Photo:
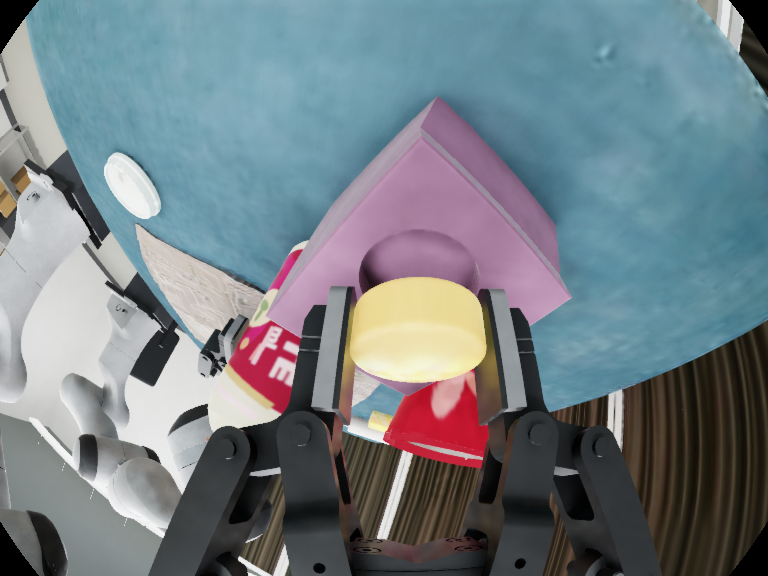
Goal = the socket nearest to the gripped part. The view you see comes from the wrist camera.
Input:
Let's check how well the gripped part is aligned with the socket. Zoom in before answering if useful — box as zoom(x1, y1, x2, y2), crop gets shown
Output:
zoom(270, 140, 530, 400)
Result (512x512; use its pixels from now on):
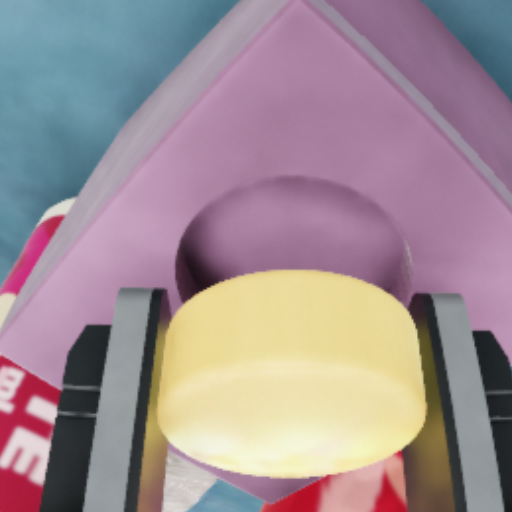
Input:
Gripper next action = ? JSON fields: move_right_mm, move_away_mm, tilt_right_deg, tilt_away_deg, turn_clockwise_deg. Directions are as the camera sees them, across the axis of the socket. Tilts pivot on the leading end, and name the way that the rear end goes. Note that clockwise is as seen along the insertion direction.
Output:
{"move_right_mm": 0.2, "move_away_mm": 4.0, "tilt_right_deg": -1, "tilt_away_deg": -14, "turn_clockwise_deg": 0}
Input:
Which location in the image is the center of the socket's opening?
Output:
x=294, y=280
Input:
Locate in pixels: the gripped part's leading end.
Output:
x=293, y=338
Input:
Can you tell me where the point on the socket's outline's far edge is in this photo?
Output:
x=294, y=365
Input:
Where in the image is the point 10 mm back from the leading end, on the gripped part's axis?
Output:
x=294, y=395
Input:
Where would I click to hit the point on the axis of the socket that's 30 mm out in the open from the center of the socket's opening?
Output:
x=294, y=406
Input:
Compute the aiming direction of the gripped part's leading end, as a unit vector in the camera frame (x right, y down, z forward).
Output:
[0.04, -0.80, 0.59]
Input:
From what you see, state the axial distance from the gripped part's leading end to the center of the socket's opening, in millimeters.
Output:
19.5
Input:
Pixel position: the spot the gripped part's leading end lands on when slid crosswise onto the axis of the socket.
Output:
x=294, y=356
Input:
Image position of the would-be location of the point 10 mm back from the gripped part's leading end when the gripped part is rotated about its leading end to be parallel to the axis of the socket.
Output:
x=293, y=385
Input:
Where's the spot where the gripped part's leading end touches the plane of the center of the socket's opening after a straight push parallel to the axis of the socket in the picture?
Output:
x=292, y=263
